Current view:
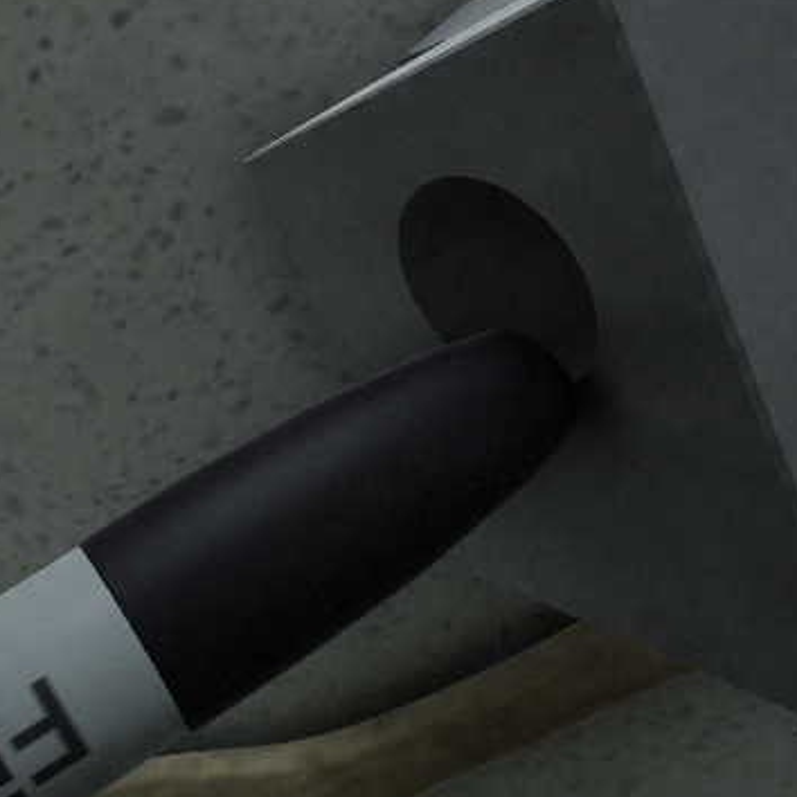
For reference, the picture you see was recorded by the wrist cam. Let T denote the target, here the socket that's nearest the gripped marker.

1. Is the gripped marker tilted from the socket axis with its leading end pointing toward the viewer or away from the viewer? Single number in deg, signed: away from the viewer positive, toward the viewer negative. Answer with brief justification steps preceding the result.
If it were straight, the gripped marker would be seen about 55° from end-on
It's seen about 56° from end-on
Its tail end leans 56 - 55 = 1° away from the viewer, so its leading end points toward the viewer
Answer: -1
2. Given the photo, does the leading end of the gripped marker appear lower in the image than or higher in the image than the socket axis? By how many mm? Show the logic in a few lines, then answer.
Leading end at (528, 381), socket at (486, 288)
Gap along the axis ≈ 2.3 mm
Pushed straight in, it lands at (544, 370)
Its miss has a component of 101.6 px toward the bottom of the picture
Scale that way ≈ 9.46 px/mm
Offset = 101.6 / 9.46 = 10.7 mm
Answer: lower, 10.7 mm
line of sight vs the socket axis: 53°
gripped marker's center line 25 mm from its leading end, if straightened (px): (345, 503)
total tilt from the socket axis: 1°
